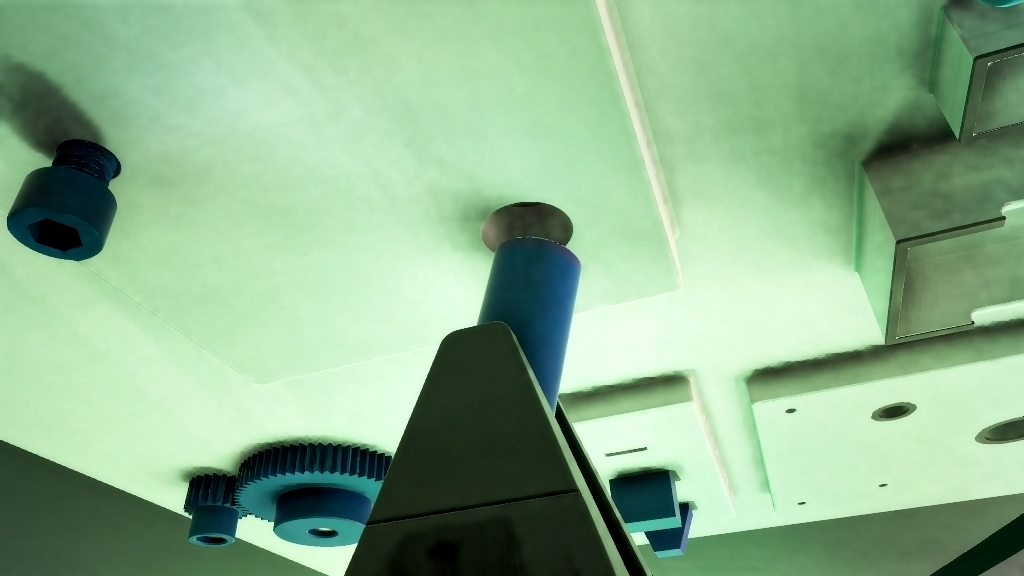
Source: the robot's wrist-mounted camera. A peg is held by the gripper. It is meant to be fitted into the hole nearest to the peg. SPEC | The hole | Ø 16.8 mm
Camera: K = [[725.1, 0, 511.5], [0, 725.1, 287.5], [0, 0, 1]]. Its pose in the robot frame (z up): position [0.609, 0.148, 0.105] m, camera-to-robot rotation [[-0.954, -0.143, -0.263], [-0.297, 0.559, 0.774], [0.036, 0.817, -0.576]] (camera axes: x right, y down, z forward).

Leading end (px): (538, 260)
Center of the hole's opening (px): (527, 232)
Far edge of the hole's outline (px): (529, 260)
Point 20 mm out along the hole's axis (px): (532, 324)
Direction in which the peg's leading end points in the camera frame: [0.20, -0.85, 0.49]
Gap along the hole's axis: 5 mm
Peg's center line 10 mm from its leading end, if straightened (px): (541, 306)
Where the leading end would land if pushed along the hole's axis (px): (536, 238)
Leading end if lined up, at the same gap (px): (528, 255)
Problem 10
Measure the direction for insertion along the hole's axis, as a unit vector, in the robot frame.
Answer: [0.00, 0.00, -1.00]
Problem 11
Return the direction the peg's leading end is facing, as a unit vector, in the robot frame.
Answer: [-0.19, -0.16, -0.97]
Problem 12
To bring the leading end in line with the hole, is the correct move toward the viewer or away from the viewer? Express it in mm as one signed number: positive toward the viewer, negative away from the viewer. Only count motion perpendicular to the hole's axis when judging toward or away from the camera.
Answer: +2
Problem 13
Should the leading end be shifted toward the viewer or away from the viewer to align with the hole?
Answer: Toward
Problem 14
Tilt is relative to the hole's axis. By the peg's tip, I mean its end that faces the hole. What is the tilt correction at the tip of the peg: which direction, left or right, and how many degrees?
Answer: Left, 14°
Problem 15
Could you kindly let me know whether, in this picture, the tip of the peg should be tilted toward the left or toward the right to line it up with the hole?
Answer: The tip should be tilted toward the left.
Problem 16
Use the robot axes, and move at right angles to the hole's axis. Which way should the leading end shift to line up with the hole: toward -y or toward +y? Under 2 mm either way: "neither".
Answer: neither
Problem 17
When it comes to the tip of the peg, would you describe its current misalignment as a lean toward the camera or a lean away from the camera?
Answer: Toward
